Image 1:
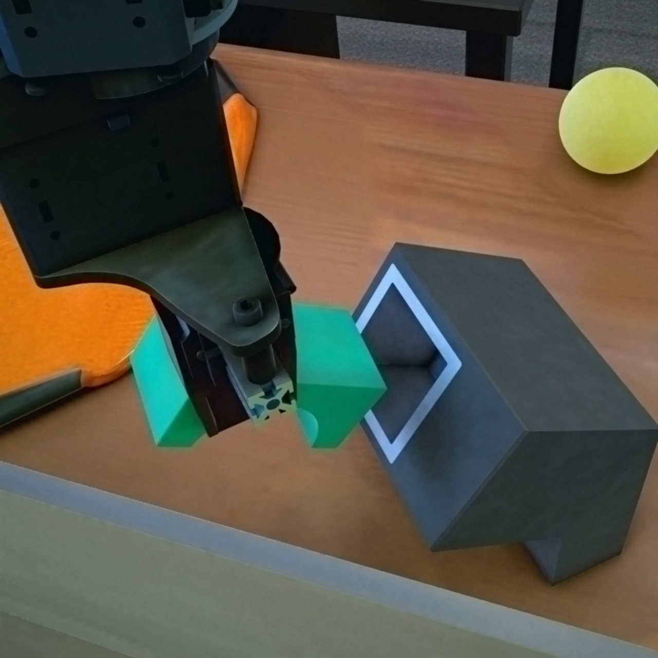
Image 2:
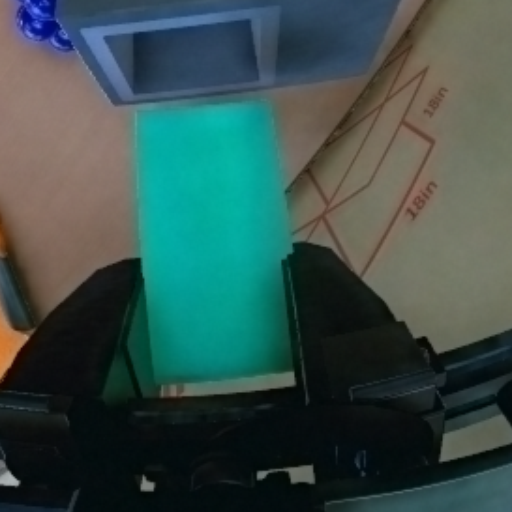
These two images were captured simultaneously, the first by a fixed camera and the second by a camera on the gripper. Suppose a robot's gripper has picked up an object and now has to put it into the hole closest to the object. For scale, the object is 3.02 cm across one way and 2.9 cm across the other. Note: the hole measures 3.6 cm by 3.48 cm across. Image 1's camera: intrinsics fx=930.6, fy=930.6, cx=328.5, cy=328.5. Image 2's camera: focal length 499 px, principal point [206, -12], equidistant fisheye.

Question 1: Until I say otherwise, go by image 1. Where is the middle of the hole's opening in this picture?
[391, 362]
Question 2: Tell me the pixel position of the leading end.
[343, 379]
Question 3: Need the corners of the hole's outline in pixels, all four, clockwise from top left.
[392, 281], [447, 364], [391, 445], [343, 361]
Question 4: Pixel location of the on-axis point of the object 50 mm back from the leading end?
[196, 369]
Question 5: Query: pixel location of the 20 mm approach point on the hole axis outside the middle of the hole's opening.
[339, 360]
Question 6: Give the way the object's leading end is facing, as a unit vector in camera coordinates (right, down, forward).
[0.79, 0.08, 0.61]
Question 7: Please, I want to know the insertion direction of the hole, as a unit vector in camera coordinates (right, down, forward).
[0.81, 0.05, 0.58]
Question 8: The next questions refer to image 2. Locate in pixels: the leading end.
[203, 128]
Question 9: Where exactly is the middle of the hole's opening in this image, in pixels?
[189, 61]
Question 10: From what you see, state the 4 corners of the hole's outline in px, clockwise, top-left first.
[102, 36], [261, 17], [259, 80], [134, 94]
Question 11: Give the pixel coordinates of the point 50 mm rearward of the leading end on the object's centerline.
[223, 330]
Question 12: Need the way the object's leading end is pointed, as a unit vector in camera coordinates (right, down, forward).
[-0.09, -0.79, 0.61]
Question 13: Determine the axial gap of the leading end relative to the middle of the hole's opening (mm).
16.0 mm
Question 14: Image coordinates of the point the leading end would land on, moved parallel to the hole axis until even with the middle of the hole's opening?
[197, 70]
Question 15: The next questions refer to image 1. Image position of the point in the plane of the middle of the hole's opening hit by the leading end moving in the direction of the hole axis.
[385, 380]
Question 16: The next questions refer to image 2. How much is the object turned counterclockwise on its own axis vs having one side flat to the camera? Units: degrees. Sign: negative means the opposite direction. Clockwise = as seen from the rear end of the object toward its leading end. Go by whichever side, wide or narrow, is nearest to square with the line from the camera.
-1.8
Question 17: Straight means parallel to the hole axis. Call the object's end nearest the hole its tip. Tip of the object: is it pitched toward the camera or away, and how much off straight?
Away, 2.9°
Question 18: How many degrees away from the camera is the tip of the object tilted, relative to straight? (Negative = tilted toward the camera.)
2.9°
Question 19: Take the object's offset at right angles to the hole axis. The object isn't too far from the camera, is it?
Yes, it is.
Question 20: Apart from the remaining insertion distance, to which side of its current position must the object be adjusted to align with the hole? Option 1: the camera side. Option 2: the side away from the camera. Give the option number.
1
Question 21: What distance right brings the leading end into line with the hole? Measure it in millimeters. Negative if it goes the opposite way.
-1.9
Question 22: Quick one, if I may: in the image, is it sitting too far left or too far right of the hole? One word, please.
right
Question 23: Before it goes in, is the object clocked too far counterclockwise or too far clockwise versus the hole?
clockwise
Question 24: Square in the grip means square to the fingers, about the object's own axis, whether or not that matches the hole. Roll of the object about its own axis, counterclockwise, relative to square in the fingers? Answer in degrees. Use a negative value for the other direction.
-7.8
